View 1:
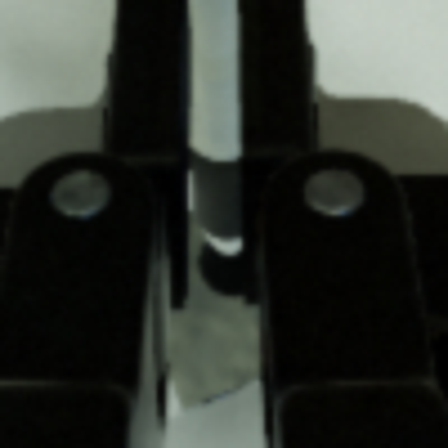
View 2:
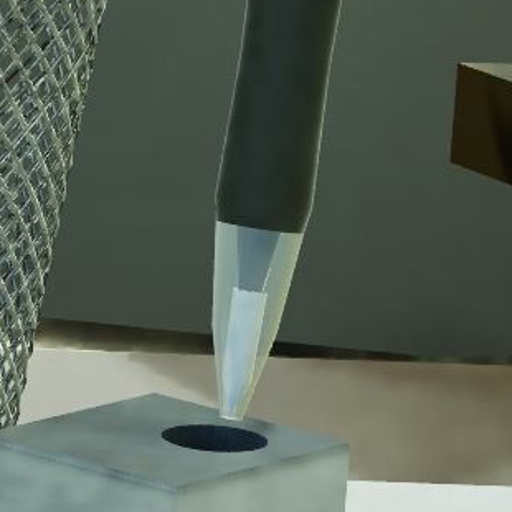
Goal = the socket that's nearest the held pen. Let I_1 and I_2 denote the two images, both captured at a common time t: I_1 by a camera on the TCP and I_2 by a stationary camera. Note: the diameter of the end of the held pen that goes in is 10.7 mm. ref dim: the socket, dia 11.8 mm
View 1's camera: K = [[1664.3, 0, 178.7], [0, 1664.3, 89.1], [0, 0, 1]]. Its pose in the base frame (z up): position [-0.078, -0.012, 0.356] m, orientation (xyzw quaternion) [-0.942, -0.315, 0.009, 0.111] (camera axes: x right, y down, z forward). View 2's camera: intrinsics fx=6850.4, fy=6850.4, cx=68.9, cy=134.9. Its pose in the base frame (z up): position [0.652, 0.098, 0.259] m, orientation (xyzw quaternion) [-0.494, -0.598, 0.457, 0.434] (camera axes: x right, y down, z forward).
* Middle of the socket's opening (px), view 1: (233, 262)
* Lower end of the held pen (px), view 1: (230, 247)
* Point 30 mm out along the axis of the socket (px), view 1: (249, 240)
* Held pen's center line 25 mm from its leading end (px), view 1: (227, 204)
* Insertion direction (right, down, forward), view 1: [-0.05, 0.21, 0.98]
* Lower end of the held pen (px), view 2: (230, 418)
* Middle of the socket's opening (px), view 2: (214, 438)
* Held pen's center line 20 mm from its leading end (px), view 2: (258, 239)
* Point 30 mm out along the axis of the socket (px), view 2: (234, 172)
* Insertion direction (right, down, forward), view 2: [-0.07, 0.98, 0.20]
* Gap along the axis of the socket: 2.0 mm
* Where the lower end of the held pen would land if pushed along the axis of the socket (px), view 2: (229, 435)
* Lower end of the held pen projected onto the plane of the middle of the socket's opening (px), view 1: (229, 248)

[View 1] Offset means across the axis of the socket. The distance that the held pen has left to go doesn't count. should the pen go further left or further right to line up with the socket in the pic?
further right

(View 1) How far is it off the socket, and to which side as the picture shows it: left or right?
0.7 mm to the left

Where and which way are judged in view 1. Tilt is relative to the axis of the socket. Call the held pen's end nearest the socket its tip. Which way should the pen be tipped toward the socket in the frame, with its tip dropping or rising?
rising

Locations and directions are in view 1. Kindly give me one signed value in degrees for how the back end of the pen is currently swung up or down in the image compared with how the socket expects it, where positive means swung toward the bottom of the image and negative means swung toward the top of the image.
-8°

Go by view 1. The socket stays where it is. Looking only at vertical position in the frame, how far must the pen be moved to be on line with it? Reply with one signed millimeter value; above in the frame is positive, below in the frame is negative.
-2.3 mm

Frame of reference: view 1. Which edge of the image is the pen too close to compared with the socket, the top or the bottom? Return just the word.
top
